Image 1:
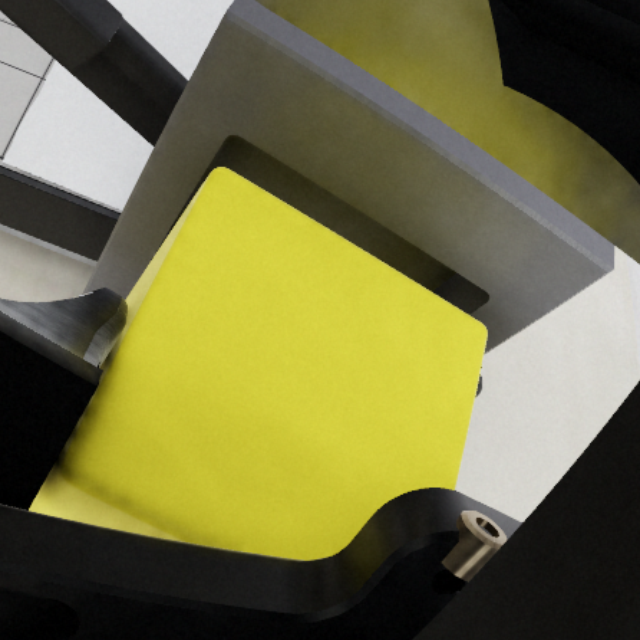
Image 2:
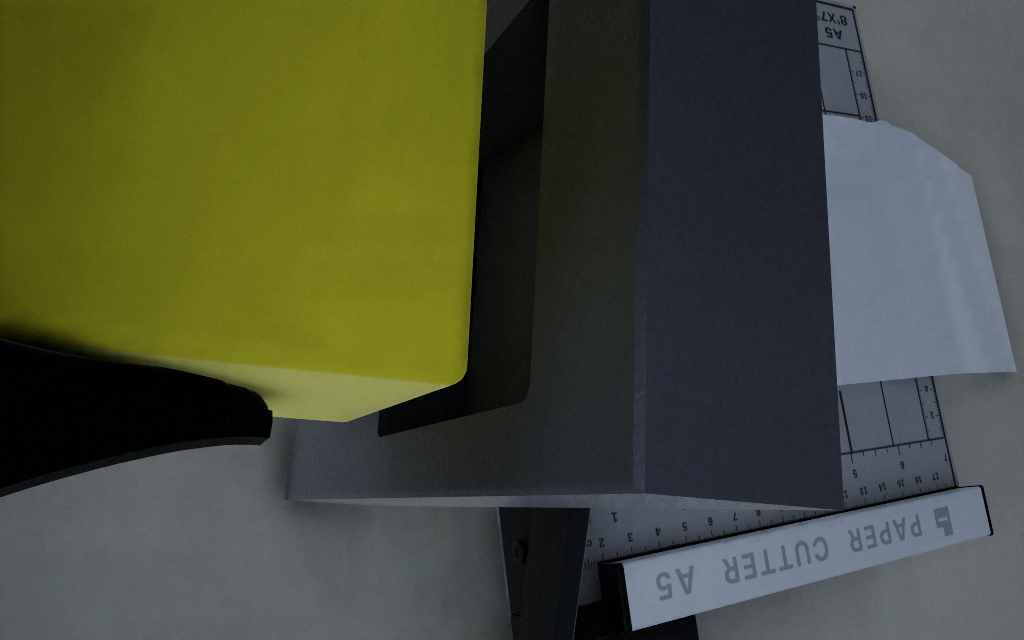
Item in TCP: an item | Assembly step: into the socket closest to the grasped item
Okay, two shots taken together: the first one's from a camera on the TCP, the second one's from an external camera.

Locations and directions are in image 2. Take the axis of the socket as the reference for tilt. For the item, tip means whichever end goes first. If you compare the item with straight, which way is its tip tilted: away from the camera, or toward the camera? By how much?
Toward the camera, 2 degrees
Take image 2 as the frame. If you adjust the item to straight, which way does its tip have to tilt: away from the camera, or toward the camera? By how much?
Away from the camera, 2 degrees
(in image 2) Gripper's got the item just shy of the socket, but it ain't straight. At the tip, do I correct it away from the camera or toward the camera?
Away
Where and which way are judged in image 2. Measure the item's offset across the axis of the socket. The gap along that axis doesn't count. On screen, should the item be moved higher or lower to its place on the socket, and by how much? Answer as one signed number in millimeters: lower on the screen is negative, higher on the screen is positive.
-1.8 mm
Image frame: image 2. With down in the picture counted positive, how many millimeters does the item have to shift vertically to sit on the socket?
1.8 mm
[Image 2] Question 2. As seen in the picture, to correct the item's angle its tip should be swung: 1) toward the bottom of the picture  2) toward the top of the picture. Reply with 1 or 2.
1
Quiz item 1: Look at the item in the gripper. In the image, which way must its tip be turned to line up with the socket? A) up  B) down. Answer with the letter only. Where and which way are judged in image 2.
B
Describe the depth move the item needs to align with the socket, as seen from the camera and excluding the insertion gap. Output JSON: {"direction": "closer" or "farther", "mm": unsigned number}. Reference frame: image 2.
{"direction": "farther", "mm": 3.1}
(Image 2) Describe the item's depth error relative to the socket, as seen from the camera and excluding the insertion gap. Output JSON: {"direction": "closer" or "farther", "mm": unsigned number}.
{"direction": "closer", "mm": 3.1}
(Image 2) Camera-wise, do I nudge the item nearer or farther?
farther
